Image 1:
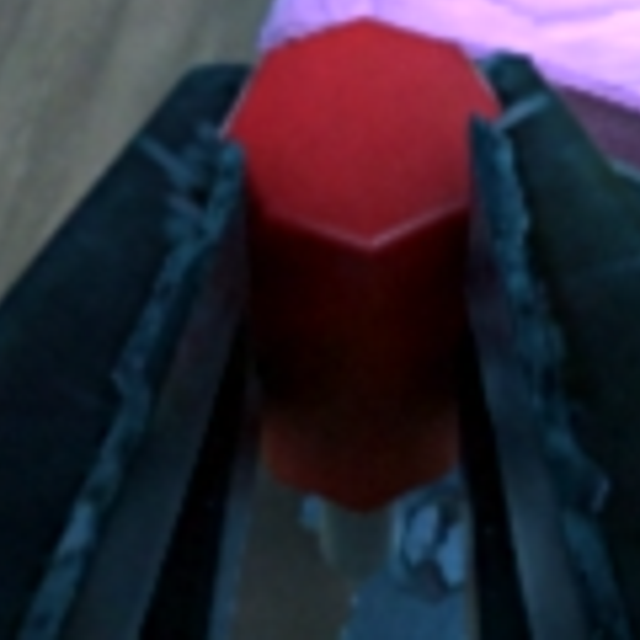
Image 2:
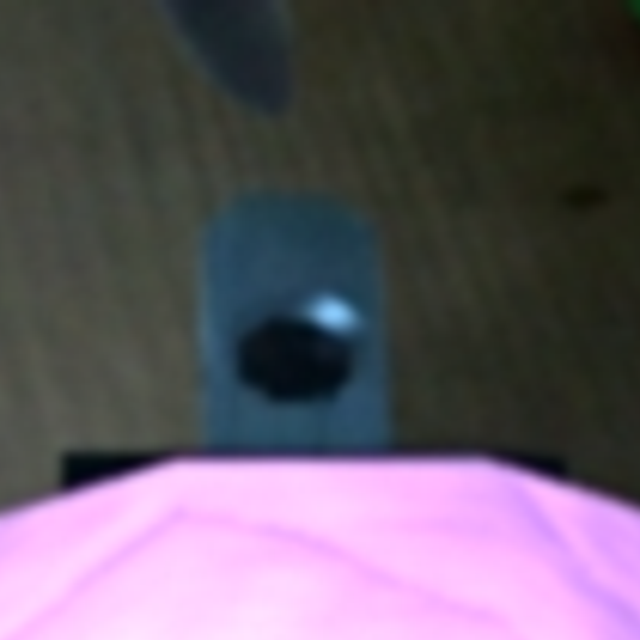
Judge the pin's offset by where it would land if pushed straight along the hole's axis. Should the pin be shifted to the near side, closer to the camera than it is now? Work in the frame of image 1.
No

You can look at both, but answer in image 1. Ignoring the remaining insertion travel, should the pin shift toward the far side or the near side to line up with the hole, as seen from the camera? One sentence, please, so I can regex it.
It should shift toward the far side.

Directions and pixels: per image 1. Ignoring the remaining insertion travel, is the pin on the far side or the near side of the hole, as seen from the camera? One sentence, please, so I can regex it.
It is on the near side.

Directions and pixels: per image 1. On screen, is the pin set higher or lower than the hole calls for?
lower

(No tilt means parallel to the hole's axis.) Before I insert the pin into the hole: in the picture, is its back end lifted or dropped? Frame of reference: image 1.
Lifted

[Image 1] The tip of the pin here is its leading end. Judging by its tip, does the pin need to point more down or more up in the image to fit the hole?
up

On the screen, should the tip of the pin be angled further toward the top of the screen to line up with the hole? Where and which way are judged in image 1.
Yes

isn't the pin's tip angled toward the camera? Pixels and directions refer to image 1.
no
